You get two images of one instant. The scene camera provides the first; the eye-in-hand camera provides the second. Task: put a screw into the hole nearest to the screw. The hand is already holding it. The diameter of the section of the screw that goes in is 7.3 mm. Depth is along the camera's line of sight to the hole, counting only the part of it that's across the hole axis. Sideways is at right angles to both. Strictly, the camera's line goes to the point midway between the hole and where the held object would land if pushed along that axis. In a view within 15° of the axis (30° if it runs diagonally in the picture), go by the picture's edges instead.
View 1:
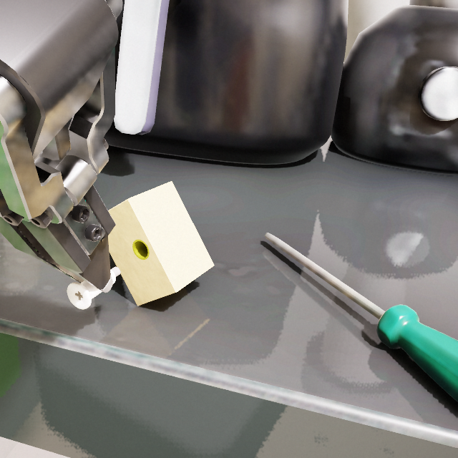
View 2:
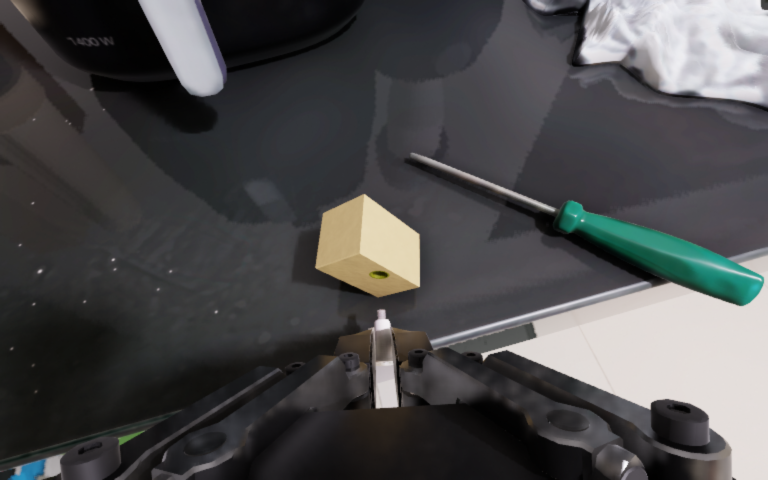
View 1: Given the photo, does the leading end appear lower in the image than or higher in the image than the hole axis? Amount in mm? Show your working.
Leading end at (117,270), hole at (140,249)
Gap along the axis ≈ 16.3 mm
Pushed straight in, it lands at (143,255)
Its miss has a component of 6.6 px toward the bottom of the picture
Scale that way ≈ 2.28 px/mm
Offset = 6.6 / 2.28 = 2.9 mm
So: 2.9 mm lower

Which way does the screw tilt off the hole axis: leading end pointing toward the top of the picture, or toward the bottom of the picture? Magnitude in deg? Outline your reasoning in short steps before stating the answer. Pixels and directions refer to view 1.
Leading end at (117,270)
20 mm back along its center line: (84,292)
If it were straight, that would be at (80,291)
The difference has a component of 3.0 px toward the bottom of the picture
At about 2.64 px/mm, that's 3.0 / 2.64 = 1.1 mm
Its rear end leans asin(1.1 / 20) = 3° that way, so its leading end points toward the top of the picture
So: 3° up

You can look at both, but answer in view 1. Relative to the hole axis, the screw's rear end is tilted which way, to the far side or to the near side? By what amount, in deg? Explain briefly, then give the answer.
If it were straight, the screw would be seen about 52° from end-on
It's seen about 47° from end-on
Its rear end leans 52 - 47 = 5° to the near side, so its leading end points to the far side
So: 5° to the near side
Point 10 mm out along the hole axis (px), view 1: (125,258)
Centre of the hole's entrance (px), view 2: (379,274)
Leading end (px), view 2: (381,310)
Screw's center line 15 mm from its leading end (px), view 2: (383,343)
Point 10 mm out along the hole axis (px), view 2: (378,295)
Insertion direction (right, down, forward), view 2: [0.04, -0.87, 0.49]
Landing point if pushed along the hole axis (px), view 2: (382,277)

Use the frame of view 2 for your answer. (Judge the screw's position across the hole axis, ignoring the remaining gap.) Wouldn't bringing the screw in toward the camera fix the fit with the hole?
Yes

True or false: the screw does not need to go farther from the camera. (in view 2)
True
